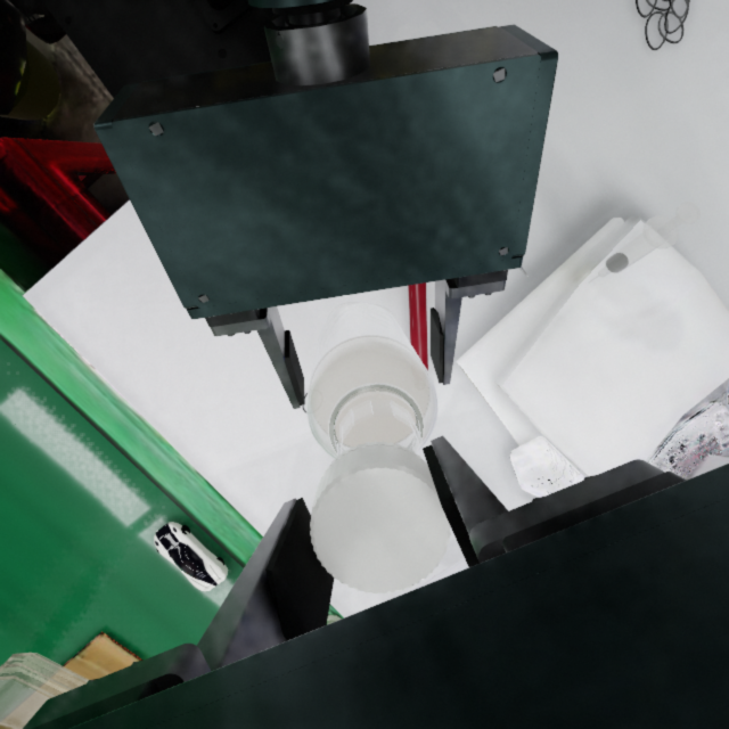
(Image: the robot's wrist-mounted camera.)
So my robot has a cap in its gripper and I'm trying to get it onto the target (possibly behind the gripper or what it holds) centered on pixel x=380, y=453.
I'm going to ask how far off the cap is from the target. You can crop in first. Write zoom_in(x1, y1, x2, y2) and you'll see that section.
zoom_in(210, 330, 470, 590)
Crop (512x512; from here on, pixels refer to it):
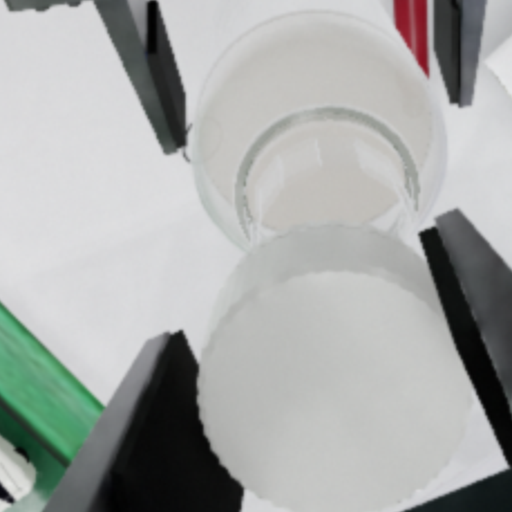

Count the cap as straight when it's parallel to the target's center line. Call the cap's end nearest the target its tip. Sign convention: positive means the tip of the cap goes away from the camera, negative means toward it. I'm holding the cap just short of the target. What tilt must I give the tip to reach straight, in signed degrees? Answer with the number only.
-7.0

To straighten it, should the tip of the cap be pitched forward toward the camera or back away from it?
The tip should be pitched forward toward the camera.

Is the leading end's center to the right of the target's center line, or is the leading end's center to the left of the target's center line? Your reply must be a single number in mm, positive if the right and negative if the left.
-3.3

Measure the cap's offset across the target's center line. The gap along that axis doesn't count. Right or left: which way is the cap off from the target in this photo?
It's off to the left.

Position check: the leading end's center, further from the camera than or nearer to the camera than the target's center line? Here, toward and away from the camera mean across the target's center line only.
Nearer

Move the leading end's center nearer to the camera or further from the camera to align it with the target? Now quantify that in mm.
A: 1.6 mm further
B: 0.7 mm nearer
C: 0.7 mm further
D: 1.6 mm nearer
A

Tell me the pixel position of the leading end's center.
(331, 335)

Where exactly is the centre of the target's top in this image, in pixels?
(335, 241)

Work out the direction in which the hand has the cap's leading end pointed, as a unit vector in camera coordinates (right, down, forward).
[0.00, -0.16, 0.99]

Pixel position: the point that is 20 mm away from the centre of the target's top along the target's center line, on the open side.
(345, 295)

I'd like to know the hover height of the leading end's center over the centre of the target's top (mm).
34.0

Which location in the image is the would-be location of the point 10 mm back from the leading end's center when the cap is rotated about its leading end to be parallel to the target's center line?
(337, 373)
